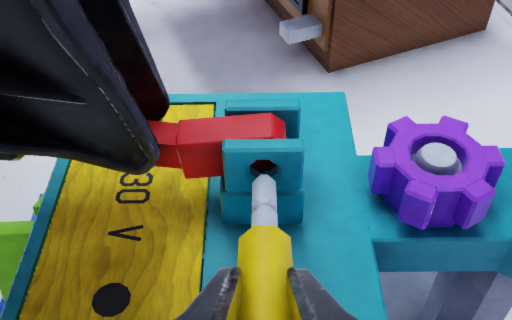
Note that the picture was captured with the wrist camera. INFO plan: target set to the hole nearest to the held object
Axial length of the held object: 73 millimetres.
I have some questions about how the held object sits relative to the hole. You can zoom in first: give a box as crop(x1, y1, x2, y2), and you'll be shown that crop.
crop(210, 130, 340, 260)
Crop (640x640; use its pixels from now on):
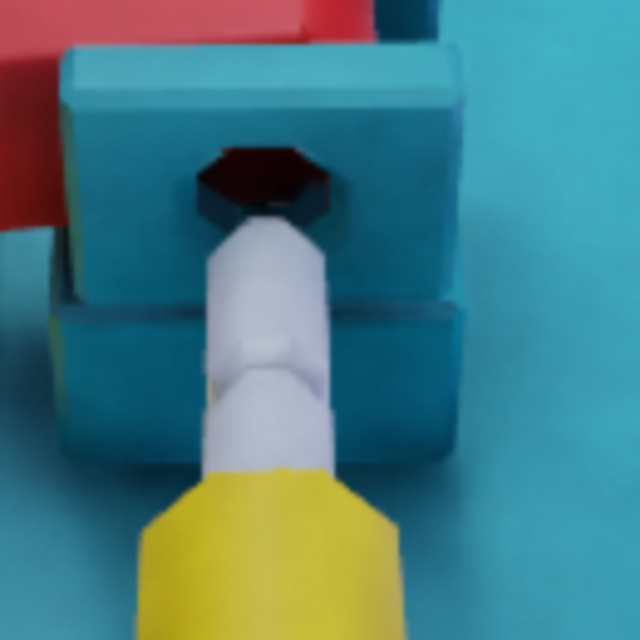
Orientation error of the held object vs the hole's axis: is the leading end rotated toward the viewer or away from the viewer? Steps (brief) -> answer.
Leading end at (266, 245)
30 mm back along its center line: (269, 519)
If it were straight, that would be at (265, 601)
The difference has a component of 69.9 px toward the viewer
At about 9.54 px/mm, that's 69.9 / 9.54 = 7.3 mm
Its rear end leans asin(7.3 / 30) = 14° that way, so its leading end points away from the viewer
Final answer: Away
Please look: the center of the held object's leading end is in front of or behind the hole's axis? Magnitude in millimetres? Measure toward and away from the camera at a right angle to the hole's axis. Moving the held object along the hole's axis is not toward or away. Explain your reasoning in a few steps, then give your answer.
Leading end at (266, 245), hole at (263, 207)
Gap along the axis ≈ 3.6 mm
Pushed straight in, it lands at (266, 208)
Its miss has a component of 1.1 px away from the viewer
Scale that way ≈ 9.58 px/mm
Offset = 1.1 / 9.58 = 0.1 mm
Final answer: Behind, 0.1 mm
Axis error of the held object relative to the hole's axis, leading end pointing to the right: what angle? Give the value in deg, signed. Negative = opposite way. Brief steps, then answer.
Leading end at (266, 245)
30 mm back along its center line: (269, 519)
If it were straight, that would be at (265, 601)
The difference has a component of 4.1 px to the right
At about 16.24 px/mm, that's 4.1 / 16.24 = 0.3 mm
Its rear end leans asin(0.3 / 30) = 1° that way, so its leading end points to the left
Final answer: -1
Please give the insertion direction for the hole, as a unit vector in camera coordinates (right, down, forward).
[0.01, -0.72, 0.70]
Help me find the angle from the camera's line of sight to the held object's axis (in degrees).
34°
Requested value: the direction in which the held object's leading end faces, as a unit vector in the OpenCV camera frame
[0.01, -0.52, 0.85]
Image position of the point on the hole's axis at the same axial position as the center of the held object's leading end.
(263, 244)
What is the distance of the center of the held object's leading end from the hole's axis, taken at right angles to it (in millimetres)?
0.2 mm
